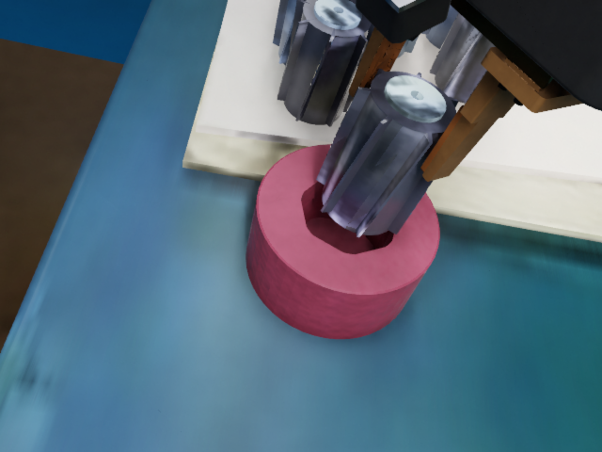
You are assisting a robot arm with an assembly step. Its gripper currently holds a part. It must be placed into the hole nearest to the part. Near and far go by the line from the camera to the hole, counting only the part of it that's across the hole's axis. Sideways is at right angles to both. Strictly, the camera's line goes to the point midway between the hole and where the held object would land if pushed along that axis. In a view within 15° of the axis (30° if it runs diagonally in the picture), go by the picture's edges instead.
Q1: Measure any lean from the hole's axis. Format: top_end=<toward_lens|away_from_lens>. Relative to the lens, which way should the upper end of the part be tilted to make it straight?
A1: top_end=toward_lens
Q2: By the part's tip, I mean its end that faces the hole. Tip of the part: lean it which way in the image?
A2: Right
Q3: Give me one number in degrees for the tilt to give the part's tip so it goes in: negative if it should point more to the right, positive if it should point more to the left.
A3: -4.1°
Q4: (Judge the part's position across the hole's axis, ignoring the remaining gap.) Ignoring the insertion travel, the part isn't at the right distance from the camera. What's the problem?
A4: It's too far from the camera.
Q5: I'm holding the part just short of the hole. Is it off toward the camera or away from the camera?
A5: It's off away from the camera.
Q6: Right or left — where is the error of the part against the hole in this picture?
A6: Right
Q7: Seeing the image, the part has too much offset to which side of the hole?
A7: The right
